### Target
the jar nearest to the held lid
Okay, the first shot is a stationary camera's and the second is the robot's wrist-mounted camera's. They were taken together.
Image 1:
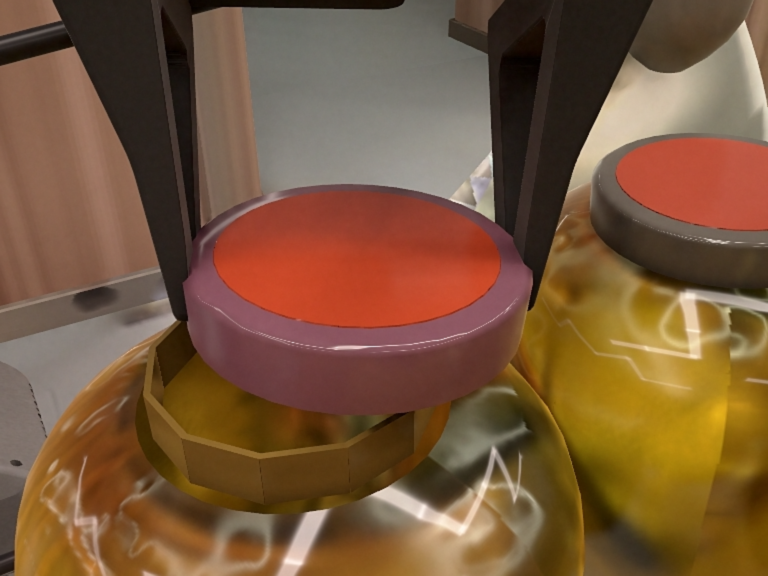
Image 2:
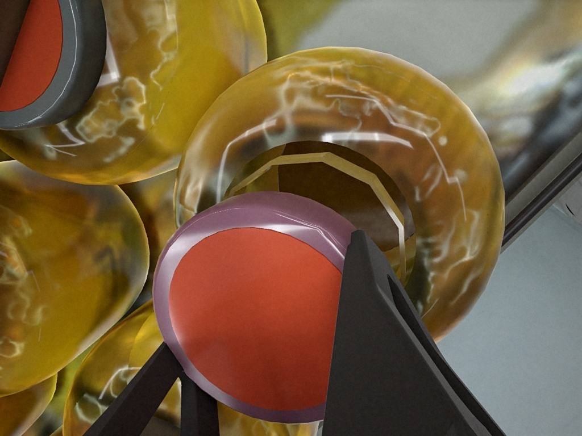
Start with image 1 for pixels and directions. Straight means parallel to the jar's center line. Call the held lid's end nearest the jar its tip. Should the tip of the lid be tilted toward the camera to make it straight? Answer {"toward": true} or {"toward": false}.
{"toward": false}
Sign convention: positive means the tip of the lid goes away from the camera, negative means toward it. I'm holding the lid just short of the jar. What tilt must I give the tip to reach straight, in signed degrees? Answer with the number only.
2
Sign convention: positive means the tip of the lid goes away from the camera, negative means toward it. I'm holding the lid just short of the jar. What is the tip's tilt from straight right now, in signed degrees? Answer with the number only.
-2
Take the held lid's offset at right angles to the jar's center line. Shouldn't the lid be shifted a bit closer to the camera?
Yes
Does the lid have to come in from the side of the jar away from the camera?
Yes
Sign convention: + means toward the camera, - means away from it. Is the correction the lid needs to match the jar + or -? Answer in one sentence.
The correction is +.
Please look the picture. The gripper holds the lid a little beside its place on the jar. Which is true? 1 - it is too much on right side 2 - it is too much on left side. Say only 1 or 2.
1
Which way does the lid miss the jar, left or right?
right
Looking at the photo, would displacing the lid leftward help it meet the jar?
Yes
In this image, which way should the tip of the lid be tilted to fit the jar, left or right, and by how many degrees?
Right, 3 degrees
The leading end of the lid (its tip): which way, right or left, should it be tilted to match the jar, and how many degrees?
Right, 3°
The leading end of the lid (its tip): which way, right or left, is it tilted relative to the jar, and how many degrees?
Left, 3°
